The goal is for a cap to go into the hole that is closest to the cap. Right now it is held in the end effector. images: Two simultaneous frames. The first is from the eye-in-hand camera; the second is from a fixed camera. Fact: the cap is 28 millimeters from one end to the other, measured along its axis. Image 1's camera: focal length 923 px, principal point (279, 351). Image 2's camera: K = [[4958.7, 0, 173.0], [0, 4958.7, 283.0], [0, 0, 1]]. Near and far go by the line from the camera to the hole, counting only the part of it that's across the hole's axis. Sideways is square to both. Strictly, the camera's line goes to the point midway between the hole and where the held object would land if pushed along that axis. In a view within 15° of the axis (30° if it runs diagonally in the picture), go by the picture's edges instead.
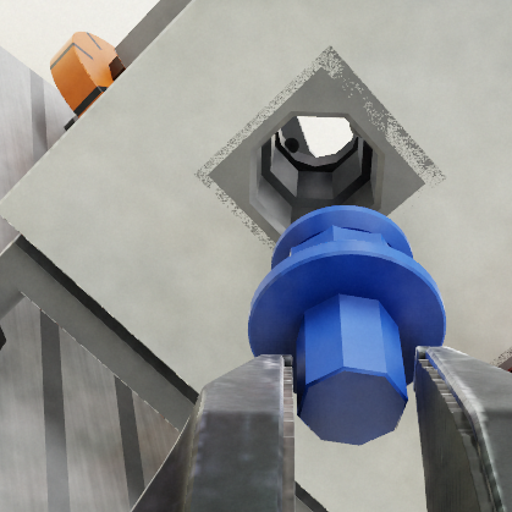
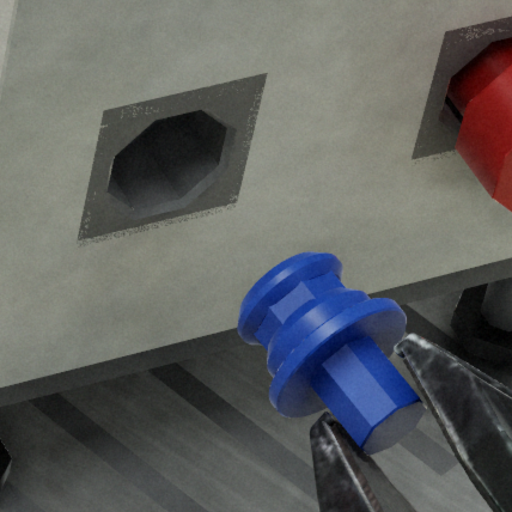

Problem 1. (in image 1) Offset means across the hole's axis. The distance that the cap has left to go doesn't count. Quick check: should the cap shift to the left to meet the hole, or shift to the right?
It should shift to the left.

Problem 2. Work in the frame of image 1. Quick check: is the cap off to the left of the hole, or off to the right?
It's off to the right.

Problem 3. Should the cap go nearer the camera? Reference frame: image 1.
Yes

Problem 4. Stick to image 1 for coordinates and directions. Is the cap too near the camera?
No

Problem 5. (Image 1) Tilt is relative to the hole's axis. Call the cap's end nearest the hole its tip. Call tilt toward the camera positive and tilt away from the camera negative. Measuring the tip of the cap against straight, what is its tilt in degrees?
+13°

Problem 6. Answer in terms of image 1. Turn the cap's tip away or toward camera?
away
